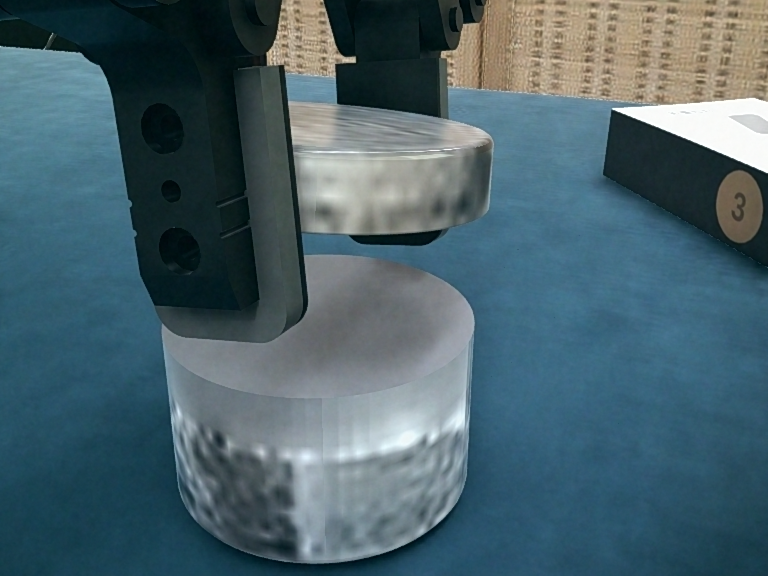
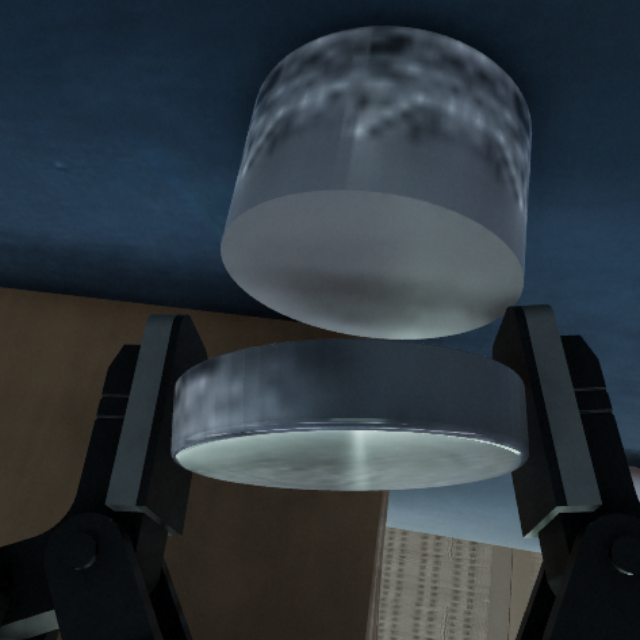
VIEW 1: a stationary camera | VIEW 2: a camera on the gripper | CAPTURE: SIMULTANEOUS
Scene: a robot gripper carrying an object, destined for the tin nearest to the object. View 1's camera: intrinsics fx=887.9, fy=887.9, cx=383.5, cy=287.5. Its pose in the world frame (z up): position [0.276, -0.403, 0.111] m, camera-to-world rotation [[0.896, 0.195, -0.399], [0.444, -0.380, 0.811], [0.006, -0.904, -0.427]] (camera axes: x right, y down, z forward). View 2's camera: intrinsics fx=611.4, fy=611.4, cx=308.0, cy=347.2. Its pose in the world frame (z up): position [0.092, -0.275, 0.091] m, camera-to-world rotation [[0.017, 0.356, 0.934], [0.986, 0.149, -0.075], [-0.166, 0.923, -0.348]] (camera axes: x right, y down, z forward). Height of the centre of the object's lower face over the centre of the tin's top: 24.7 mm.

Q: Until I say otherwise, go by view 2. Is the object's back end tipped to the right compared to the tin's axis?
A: yes
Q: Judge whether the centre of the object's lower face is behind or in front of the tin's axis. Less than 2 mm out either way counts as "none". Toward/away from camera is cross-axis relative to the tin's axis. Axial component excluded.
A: none
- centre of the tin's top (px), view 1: [319, 315]
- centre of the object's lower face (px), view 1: [314, 191]
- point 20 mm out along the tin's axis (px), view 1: [316, 215]
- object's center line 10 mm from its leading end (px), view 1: [317, 134]
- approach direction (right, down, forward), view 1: [-0.01, 0.90, 0.43]
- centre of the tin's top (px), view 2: [366, 280]
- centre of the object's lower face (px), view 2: [346, 400]
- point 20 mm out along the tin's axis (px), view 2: [352, 376]
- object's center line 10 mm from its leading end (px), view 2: [346, 454]
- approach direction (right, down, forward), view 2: [0.17, -0.92, 0.35]
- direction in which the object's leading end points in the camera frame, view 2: [0.01, -0.94, 0.35]
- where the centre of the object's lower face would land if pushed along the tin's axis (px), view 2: [364, 280]
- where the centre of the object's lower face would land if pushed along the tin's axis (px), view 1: [318, 316]
